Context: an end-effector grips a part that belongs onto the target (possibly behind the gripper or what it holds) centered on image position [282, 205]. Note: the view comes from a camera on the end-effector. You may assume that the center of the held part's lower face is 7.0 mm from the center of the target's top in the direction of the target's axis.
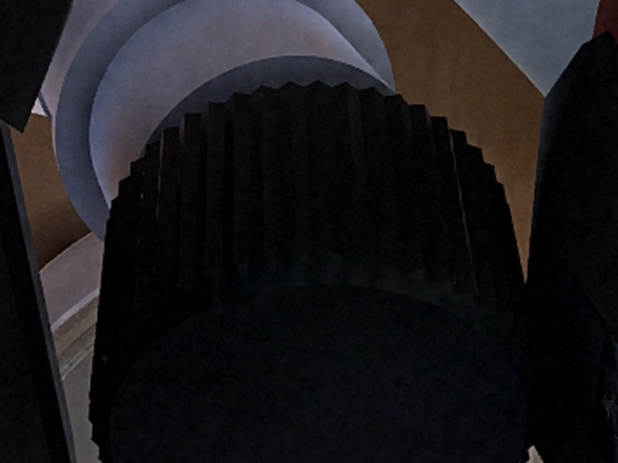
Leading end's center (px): (309, 242)
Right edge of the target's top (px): (433, 187)
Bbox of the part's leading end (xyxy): [106, 80, 511, 381]
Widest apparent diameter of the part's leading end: 405 px
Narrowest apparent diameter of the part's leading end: 301 px
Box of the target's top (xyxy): [124, 56, 433, 345]
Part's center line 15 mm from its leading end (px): (316, 387)
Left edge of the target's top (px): (123, 225)
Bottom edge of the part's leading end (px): (306, 382)
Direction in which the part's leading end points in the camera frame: [-0.03, -0.59, 0.81]
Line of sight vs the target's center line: 30°
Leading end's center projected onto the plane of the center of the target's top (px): (285, 204)
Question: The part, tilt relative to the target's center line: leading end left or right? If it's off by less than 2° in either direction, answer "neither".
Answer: Right
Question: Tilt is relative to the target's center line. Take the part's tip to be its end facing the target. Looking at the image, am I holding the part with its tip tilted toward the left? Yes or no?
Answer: No
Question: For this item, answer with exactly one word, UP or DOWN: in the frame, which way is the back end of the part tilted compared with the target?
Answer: DOWN
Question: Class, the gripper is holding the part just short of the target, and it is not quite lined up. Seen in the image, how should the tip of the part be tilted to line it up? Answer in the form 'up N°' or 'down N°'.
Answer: down 15°
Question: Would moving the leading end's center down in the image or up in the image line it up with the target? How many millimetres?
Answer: 0 mm
